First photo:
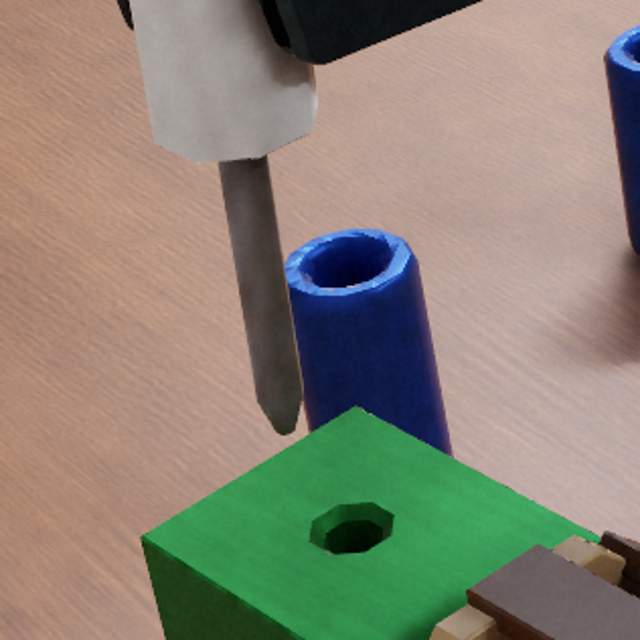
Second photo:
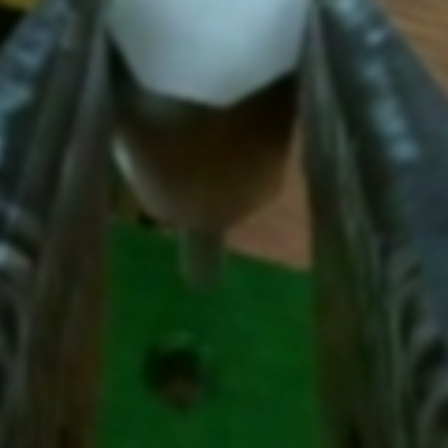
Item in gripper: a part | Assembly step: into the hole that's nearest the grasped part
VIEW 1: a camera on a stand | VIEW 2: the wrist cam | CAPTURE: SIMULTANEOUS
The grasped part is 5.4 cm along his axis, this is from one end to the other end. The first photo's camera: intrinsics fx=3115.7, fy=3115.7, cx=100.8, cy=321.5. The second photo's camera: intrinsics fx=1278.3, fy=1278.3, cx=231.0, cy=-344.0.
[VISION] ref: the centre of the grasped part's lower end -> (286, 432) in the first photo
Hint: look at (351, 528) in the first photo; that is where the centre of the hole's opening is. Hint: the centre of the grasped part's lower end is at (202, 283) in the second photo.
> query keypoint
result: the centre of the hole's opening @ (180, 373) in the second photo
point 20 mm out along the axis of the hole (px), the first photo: (316, 354)
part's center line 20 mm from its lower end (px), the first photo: (256, 244)
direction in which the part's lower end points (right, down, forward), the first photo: [0.16, 0.86, 0.48]
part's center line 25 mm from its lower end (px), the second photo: (205, 178)
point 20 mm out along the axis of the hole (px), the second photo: (180, 293)
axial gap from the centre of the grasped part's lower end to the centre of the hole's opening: 13 mm
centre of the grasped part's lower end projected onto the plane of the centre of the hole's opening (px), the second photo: (201, 335)
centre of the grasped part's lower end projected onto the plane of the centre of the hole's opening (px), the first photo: (310, 545)

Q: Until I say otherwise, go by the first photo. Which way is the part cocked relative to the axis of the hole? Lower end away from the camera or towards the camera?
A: towards

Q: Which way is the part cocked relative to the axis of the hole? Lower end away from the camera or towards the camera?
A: towards

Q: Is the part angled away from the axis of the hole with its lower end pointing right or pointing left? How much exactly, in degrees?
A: 2 degrees left

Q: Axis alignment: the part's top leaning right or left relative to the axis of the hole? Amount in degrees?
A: 2 degrees right

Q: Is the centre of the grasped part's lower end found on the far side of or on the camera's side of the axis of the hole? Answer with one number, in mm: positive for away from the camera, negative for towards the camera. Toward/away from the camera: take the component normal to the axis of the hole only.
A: -1

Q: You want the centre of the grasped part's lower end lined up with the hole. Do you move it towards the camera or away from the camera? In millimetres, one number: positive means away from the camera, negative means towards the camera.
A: 1

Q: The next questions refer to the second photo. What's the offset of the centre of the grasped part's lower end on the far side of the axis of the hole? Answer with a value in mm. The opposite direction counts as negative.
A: 4
